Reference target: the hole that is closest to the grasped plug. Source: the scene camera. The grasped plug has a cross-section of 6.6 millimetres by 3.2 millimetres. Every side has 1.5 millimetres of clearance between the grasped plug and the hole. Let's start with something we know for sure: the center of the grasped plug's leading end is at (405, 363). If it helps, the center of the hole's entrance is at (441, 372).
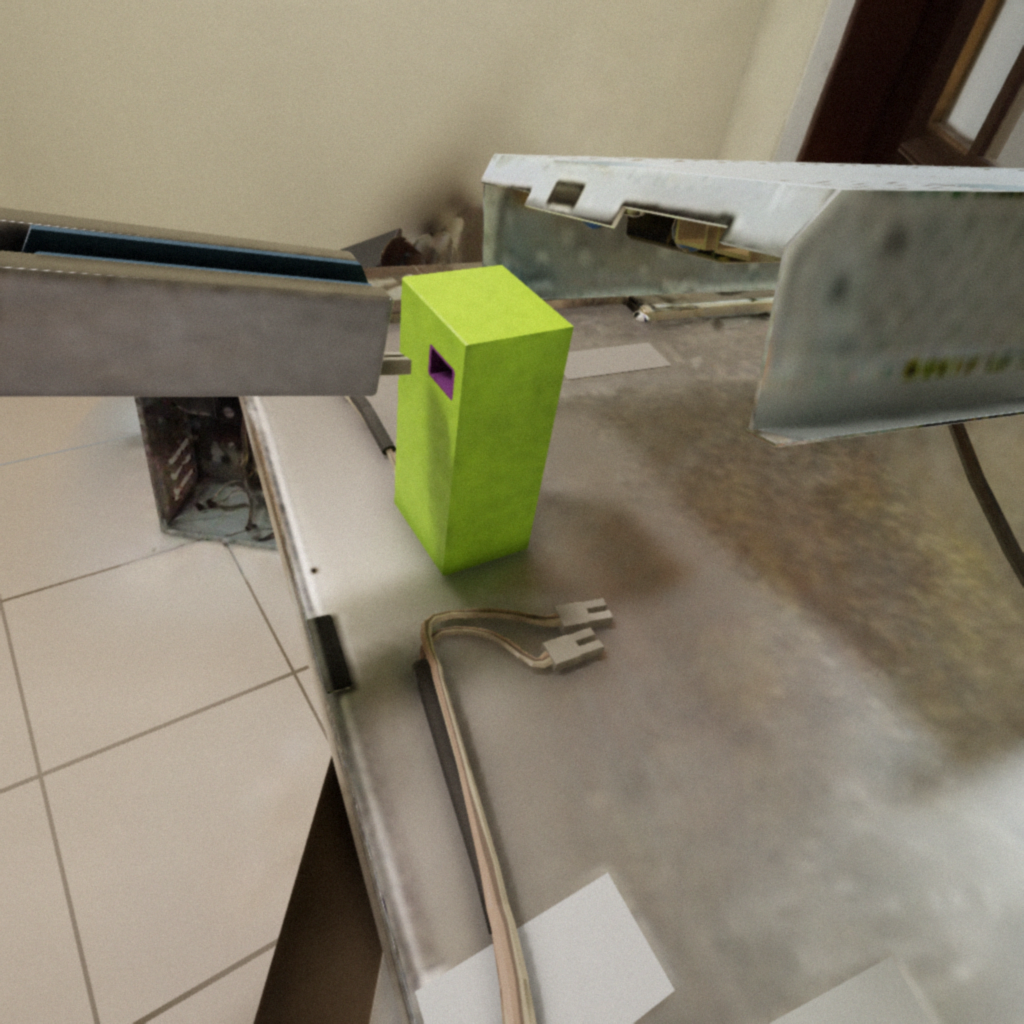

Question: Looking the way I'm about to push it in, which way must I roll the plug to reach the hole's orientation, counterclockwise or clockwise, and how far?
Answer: Clockwise, 16°.
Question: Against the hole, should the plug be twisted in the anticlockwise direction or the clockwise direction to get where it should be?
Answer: clockwise
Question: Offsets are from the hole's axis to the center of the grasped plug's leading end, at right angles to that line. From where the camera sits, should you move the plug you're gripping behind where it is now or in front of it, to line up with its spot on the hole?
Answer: In front
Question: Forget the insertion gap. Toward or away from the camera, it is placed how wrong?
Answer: Too far away from the camera
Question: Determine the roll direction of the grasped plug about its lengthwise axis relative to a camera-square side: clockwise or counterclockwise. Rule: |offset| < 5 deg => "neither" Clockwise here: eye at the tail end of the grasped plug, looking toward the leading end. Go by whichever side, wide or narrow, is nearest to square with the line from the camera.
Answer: Clockwise
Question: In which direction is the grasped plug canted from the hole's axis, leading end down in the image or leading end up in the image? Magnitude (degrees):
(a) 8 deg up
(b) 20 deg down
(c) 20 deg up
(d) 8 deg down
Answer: d
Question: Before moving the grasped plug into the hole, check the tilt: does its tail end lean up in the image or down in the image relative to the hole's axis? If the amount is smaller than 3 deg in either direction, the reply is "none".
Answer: Up
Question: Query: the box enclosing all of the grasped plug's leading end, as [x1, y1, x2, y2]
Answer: [399, 351, 411, 374]
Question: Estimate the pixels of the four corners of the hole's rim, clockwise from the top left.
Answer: (431, 347), (452, 371), (450, 396), (430, 373)
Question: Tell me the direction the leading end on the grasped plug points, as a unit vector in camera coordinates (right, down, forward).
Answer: [0.87, -0.12, 0.47]
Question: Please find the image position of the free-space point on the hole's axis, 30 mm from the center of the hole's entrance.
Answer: (299, 399)
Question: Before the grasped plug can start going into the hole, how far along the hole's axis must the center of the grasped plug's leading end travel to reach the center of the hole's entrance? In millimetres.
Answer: 7 mm
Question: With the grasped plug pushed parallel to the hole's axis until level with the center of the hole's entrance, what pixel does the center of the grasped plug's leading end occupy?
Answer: (434, 358)
